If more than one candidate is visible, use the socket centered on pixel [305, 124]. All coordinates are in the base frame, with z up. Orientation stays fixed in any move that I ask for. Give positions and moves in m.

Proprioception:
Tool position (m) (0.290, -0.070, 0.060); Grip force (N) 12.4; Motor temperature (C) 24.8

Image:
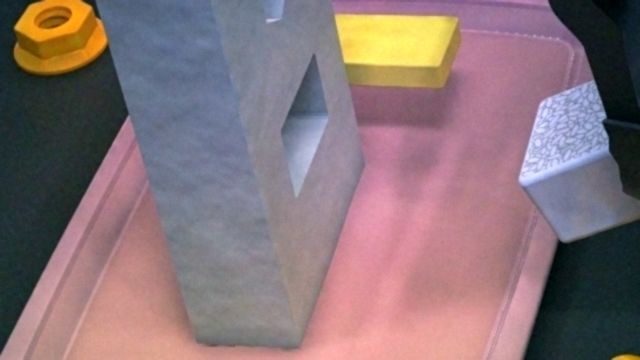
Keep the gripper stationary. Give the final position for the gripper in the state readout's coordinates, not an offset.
(0.290, -0.070, 0.060)
